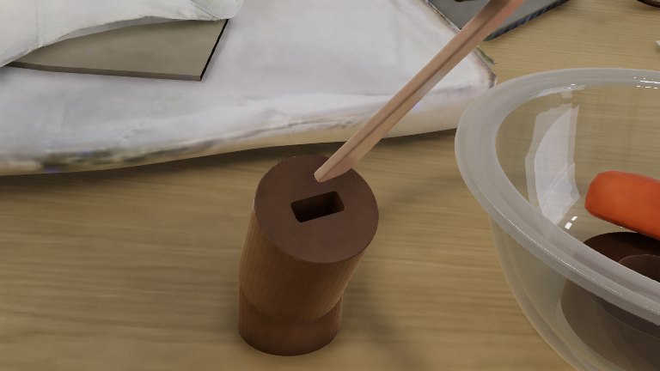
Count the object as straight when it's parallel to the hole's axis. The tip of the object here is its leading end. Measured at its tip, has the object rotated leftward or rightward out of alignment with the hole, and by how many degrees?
Leftward, 14°

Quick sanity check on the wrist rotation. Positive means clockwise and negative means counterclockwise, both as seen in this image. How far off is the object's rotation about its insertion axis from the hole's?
-9°

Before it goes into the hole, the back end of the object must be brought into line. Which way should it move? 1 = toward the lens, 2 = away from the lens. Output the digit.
2

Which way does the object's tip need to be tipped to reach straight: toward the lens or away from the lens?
Toward the lens, by 2°.

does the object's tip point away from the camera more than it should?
yes
